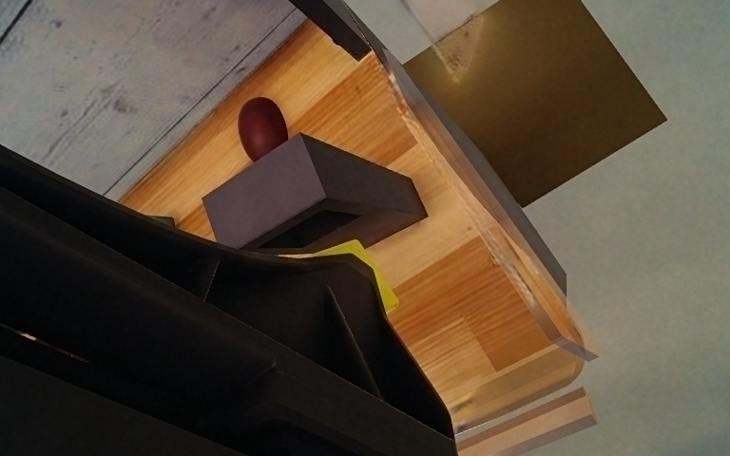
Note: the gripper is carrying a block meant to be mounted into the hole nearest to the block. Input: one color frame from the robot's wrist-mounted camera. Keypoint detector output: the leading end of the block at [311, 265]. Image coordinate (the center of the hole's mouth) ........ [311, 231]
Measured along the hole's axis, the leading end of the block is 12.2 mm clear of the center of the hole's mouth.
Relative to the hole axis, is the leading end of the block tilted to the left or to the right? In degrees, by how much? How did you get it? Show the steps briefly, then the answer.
Leading end at [311, 265]
10 mm back along its center line: [325, 288]
If it were straight, that would be at [321, 290]
The difference has a component of 4.7 px to the right
At about 2.78 px/mm, that's 4.7 / 2.78 = 1.7 mm
Its tail end leans asin(1.7 / 10) = 10° that way, so its leading end points to the left
=> 10° left
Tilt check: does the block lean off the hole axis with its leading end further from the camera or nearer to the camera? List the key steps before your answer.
If it were straight, the block would be seen about 80° from end-on
It's seen about 77° from end-on
Its tail end leans 80 - 77 = 3° nearer to the camera, so its leading end points further from the camera
=> further
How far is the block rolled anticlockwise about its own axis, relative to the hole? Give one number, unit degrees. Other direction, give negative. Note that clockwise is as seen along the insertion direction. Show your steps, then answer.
Across its leading end, its midline runs from [289, 285] to [334, 244]
Matched to the hole, that would run from [284, 286] to [339, 243]
So it's rolled about 13° anticlockwise
=> +13
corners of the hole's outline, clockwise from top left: [255, 248], [323, 209], [362, 215], [302, 247]
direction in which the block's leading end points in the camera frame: [-0.54, -0.81, 0.23]
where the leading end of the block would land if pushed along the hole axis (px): [299, 235]
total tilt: 10°
